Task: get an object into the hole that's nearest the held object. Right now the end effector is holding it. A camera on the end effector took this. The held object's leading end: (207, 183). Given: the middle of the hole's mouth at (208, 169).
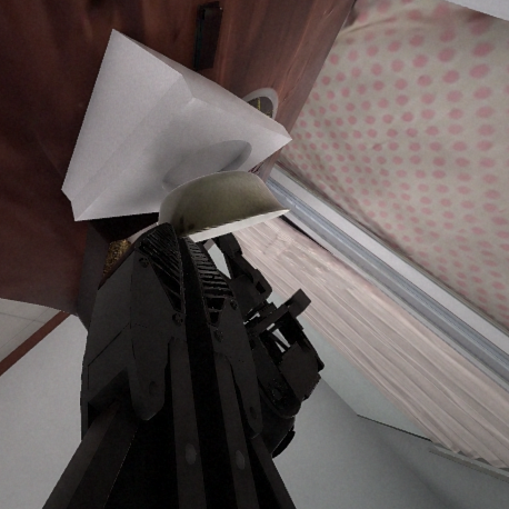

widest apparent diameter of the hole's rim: 98 px
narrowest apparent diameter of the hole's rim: 37 px
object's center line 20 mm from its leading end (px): (214, 206)
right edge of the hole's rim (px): (251, 148)
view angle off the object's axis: 75°
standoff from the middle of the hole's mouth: 15.0 mm
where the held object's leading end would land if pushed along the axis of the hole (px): (200, 168)
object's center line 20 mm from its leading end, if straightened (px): (217, 204)

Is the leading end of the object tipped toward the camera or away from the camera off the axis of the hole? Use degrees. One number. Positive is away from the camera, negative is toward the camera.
-4

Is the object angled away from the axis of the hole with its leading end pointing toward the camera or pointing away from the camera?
toward

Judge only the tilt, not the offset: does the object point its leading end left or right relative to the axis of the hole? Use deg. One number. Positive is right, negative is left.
9

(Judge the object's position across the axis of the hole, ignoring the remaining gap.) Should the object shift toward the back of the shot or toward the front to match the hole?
Toward the back

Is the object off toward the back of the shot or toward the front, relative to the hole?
Toward the front
